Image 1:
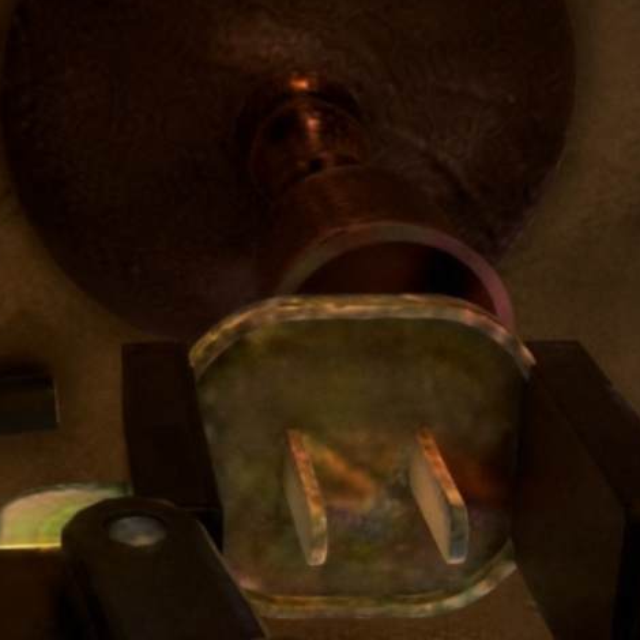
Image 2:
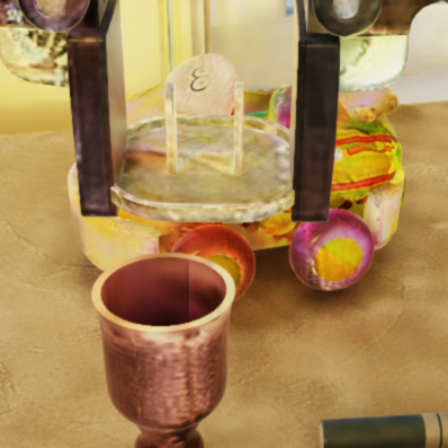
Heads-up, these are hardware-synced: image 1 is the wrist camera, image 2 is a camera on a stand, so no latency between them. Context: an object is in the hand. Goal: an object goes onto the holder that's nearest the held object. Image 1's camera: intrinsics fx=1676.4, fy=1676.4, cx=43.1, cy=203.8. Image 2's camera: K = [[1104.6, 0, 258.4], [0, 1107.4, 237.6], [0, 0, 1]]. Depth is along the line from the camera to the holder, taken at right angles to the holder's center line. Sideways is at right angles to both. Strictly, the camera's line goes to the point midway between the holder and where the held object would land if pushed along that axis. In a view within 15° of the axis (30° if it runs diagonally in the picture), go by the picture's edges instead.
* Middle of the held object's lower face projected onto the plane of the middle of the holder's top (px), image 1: (309, 328)
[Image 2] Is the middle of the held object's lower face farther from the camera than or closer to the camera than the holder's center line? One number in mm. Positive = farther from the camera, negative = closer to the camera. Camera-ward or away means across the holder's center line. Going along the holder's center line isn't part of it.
-3
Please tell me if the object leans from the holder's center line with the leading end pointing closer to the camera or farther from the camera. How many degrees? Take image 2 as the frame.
Farther, 4.7 degrees
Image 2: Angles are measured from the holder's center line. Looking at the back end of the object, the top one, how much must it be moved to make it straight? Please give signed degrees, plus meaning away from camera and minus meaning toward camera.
+4.7°
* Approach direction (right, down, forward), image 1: [-0.01, -0.37, 0.93]
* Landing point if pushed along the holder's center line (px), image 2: (207, 295)
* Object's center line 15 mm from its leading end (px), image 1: (380, 522)
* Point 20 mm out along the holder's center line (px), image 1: (424, 428)
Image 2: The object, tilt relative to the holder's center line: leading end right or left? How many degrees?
Right, 0.1 degrees
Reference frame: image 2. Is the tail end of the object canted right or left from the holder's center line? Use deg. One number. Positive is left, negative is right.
0.1
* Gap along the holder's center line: 28 mm
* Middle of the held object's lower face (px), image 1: (352, 451)
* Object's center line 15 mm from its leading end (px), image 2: (204, 103)
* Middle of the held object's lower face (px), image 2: (205, 173)
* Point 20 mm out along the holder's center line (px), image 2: (160, 204)
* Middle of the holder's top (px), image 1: (387, 343)
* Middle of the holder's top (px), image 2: (163, 289)
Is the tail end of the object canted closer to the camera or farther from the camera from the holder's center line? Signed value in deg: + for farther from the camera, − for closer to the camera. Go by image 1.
-4.4
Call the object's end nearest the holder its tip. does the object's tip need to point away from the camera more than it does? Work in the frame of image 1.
no
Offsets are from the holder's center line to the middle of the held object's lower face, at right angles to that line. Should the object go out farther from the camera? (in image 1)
Yes
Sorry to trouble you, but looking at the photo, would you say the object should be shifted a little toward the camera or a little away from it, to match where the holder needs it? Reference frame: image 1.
away
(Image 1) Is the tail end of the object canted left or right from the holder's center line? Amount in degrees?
Right, 1.5 degrees
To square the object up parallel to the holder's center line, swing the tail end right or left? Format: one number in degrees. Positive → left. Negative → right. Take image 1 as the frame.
1.5
